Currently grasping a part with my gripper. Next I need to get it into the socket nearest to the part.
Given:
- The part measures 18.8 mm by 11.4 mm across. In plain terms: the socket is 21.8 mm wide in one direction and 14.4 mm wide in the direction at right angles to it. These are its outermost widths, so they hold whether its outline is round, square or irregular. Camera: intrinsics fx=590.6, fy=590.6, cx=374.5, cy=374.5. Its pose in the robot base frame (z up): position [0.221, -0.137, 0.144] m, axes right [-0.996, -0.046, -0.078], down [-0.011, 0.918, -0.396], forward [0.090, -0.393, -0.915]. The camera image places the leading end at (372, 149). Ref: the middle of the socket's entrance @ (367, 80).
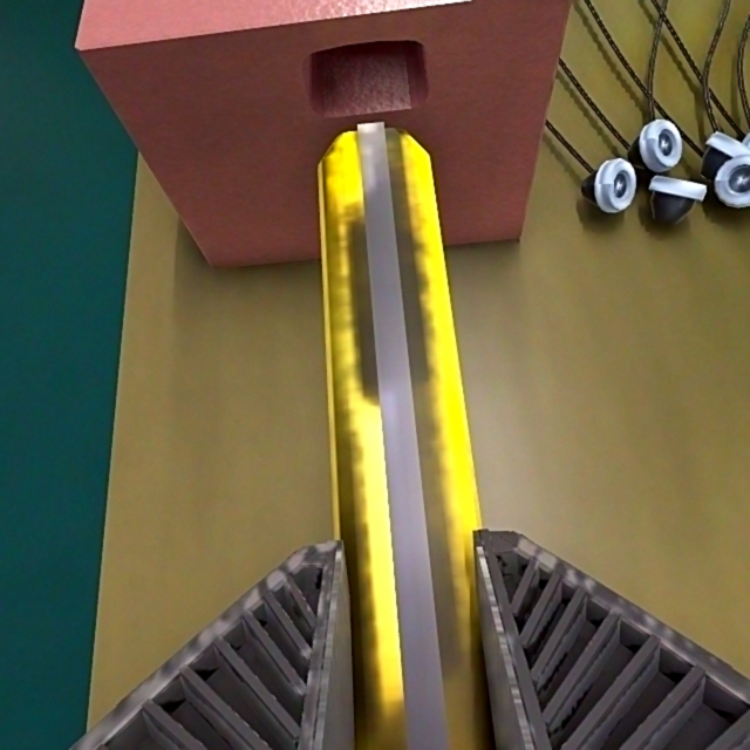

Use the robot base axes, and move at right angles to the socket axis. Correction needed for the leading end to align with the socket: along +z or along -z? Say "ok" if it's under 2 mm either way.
+z

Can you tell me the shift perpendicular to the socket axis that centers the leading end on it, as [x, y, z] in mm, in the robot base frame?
[0.0, 0.0, 4.7]

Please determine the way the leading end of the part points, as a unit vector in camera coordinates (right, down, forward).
[-0.07, -0.92, 0.39]

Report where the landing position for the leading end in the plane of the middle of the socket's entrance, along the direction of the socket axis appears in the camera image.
(369, 102)

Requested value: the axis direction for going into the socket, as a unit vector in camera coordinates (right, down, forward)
[-0.05, -0.91, 0.40]

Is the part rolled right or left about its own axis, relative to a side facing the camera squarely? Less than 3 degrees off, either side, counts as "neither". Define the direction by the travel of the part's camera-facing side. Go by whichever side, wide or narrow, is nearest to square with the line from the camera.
neither

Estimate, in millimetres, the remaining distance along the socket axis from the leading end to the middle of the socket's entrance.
11.3 mm

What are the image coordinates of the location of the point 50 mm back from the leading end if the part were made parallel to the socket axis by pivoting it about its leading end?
(390, 420)

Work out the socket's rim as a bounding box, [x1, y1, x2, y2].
[302, 40, 429, 117]

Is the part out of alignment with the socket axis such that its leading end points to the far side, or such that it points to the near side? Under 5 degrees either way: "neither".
neither

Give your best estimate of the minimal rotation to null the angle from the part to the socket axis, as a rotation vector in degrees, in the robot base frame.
[1, 0, -1]

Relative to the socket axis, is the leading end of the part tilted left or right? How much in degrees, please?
left, 1 degree

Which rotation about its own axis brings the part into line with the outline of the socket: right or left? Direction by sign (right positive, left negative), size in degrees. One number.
-3

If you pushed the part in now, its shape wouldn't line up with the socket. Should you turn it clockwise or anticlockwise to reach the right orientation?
Turn it anticlockwise.

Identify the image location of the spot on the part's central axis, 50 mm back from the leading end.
(397, 421)

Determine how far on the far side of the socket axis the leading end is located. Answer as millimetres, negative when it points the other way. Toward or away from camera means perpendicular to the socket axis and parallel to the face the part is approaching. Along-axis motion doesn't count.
4.7
